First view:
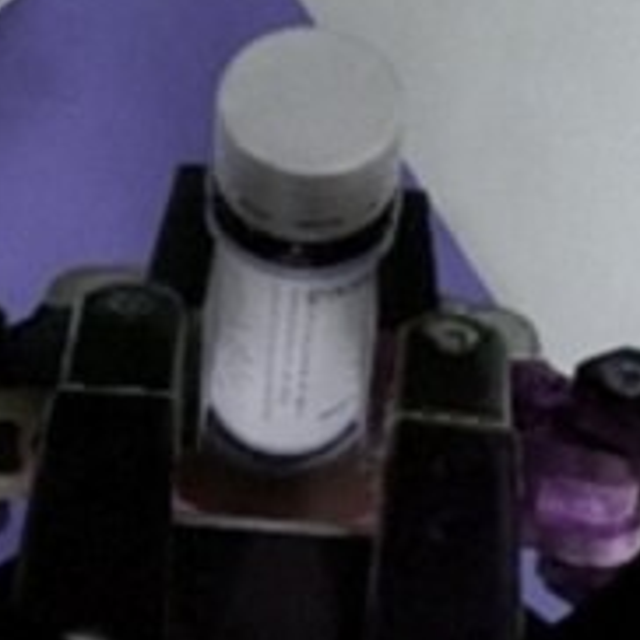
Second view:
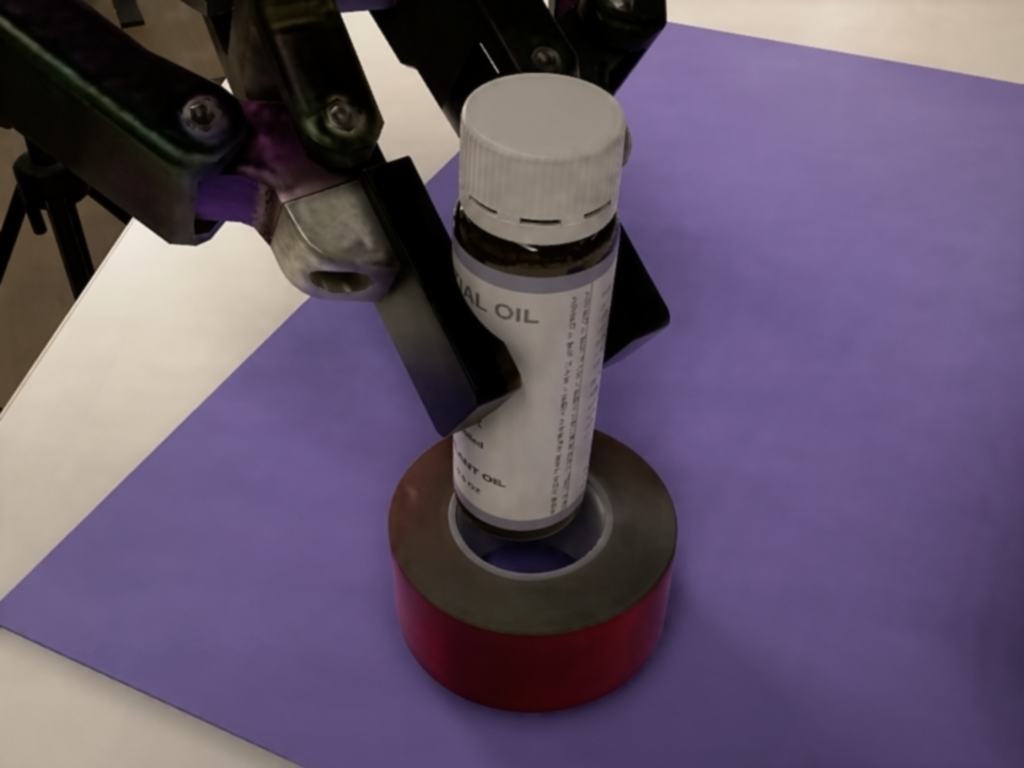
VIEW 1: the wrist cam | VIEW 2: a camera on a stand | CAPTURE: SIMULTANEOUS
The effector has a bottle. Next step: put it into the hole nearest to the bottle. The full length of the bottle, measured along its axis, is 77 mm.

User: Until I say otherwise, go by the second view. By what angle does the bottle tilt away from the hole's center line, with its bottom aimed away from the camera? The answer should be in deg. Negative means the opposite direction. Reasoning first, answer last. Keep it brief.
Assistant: Bottom at (518, 491)
50 mm back along its center line: (533, 274)
If it were straight, that would be at (521, 262)
The difference has a component of 11.2 px towards the camera
At about 3.96 px/mm, that's 11.2 / 3.96 = 2.8 mm
Its rear end leans asin(2.8 / 50) = 3° that way, so its bottom points away from the camera
=> 3

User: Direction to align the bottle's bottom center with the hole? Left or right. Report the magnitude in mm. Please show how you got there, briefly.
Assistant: Bottom at (518, 491), hole at (529, 512)
Gap along the axis ≈ 2.5 mm
Pushed straight in, it lands at (518, 501)
Its miss has a component of 10.5 px left
Scale that way ≈ 5.54 px/mm
Offset = 10.5 / 5.54 = 1.9 mm
=> 1.9 mm right

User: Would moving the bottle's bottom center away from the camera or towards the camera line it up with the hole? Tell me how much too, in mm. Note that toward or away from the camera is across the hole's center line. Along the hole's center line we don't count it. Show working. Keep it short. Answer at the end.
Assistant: The second view: bottom at (518, 491), hole at (529, 512)
The first view: bottom at (284, 395), hole at (285, 382)
Let g be the gap along the axis, d the offset away from the second view's camera, and s the offset to the right in the second view
s ≈ -1.9 mm
In the second view it looks 3.7 mm out along the axis: 0.66 g + 0.75 d + 0.01 s = 3.7
In the first view it looks -2.1 mm out along the axis: 0.38 g - 0.77 d + 0.52 s = -2.1
Solving: g = 2.6 mm, d = 2.7 mm
=> 2.7 mm towards

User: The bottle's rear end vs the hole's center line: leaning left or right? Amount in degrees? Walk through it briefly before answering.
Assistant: Bottom at (518, 491)
50 mm back along its center line: (533, 274)
If it were straight, that would be at (521, 262)
The difference has a component of 12.3 px right
At about 6.8 px/mm, that's 12.3 / 6.8 = 1.8 mm
Its rear end leans asin(1.8 / 50) = 2° that way, so its bottom points left
=> 2 degrees right
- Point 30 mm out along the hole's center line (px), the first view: (292, 301)
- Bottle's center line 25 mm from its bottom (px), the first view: (291, 319)
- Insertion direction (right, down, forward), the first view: [-0.07, 0.58, 0.82]
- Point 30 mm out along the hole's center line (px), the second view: (531, 388)
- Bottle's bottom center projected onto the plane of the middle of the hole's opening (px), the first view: (284, 401)
